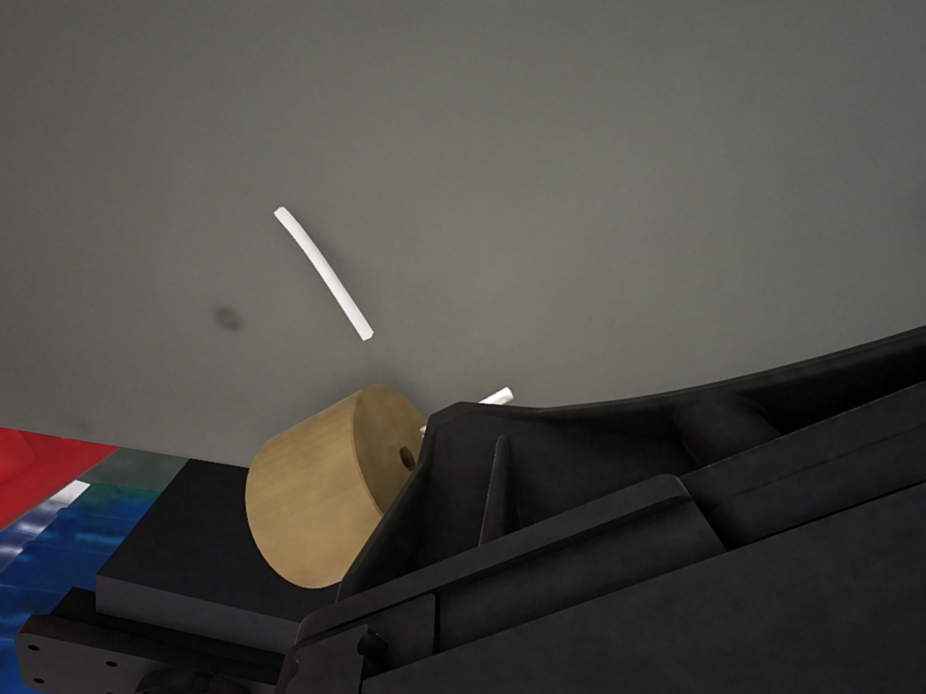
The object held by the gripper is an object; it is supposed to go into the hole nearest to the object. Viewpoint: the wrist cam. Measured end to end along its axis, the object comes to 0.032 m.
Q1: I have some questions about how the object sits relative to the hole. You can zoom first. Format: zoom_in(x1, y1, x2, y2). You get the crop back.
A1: zoom_in(360, 390, 460, 490)
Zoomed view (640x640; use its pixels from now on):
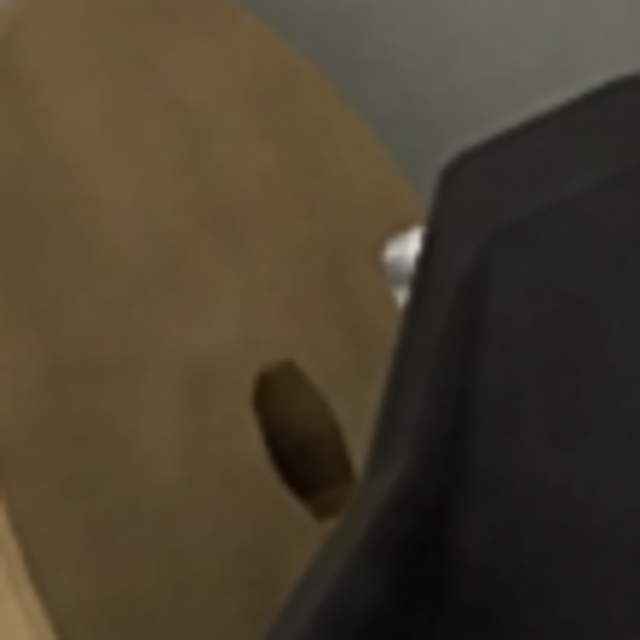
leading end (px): (400, 279)
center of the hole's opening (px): (304, 439)
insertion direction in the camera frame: [-0.85, 0.45, 0.27]
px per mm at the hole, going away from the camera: 9.8
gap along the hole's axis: 7 mm
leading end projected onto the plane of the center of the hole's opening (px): (279, 337)
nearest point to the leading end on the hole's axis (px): (428, 381)
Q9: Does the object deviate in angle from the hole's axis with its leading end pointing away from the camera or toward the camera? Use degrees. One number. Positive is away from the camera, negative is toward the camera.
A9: -2.6
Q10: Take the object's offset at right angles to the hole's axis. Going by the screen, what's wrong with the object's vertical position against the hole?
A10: It's high
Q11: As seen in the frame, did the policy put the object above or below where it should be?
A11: Above
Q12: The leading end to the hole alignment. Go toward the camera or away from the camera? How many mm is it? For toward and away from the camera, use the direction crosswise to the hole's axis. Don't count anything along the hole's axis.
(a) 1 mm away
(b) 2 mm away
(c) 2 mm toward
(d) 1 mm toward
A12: c
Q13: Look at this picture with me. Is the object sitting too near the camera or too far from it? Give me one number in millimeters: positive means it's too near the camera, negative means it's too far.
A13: -2 mm
